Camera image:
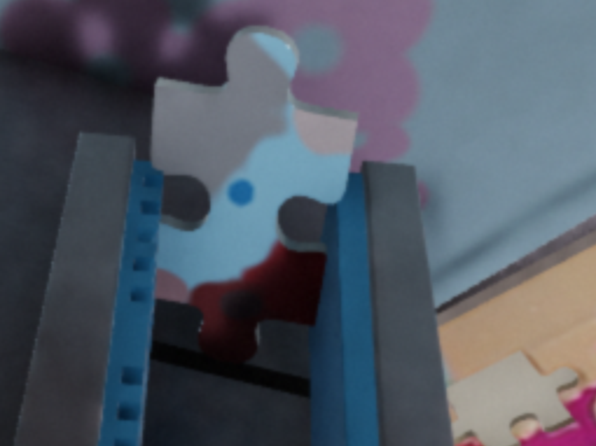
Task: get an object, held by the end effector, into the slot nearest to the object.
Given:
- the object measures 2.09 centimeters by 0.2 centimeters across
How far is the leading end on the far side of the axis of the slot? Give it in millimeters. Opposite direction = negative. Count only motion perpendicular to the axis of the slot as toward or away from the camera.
-2.3

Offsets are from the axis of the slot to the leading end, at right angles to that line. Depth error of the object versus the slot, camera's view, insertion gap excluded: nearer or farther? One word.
nearer

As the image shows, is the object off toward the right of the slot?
No

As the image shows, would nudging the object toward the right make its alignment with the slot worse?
No

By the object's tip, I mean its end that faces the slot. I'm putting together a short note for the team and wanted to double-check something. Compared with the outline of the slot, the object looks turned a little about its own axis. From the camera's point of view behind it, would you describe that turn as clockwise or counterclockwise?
Clockwise

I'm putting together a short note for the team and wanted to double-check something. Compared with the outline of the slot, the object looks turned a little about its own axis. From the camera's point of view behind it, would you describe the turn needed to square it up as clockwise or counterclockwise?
Counterclockwise

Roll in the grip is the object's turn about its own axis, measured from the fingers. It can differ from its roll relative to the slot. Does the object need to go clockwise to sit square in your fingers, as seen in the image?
No

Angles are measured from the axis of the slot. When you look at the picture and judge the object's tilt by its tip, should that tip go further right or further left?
The tip should go further left.

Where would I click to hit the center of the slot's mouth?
[231, 369]

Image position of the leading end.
[226, 358]

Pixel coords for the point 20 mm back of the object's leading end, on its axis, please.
[243, 216]

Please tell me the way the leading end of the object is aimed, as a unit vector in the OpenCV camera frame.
[-0.13, 0.79, 0.60]

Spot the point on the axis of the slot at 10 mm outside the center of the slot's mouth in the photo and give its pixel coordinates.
[259, 309]

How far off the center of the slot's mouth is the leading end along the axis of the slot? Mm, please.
3.1 mm

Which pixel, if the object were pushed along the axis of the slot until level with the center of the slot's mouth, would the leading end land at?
[218, 376]

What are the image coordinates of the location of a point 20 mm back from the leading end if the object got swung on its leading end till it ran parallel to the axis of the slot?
[285, 228]
